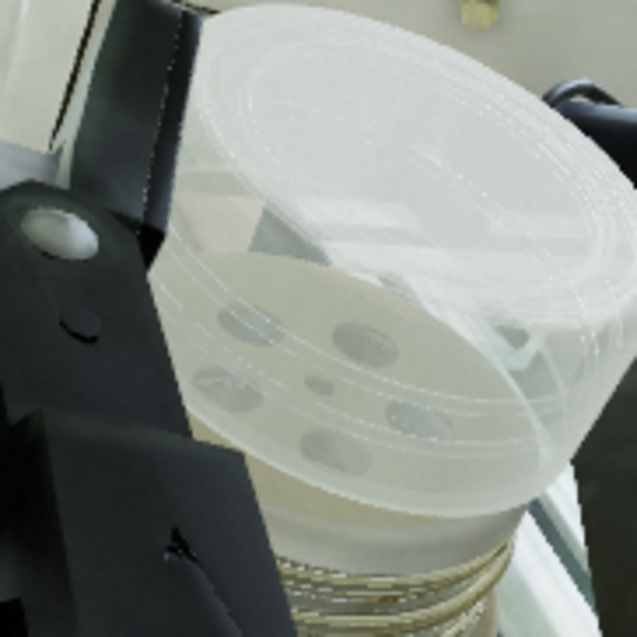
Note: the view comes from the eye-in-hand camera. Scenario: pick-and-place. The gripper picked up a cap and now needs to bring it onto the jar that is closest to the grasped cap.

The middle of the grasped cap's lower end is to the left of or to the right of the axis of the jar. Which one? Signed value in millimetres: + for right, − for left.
-0.5

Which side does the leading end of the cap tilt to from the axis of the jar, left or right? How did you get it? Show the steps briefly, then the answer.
Leading end at (336, 326)
10 mm back along its center line: (386, 233)
If it were straight, that would be at (374, 227)
The difference has a component of 13.7 px right
At about 12.39 px/mm, that's 13.7 / 12.39 = 1.1 mm
Its rear end leans asin(1.1 / 10) = 6° that way, so its leading end points left
Answer: Left
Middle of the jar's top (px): (320, 382)
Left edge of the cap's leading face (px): (101, 208)
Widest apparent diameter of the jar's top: 473 px
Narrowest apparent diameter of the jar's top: 257 px
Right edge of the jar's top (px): (545, 470)
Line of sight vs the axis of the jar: 57°
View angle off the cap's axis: 59°
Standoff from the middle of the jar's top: 4.6 mm
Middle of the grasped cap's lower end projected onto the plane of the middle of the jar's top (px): (319, 370)
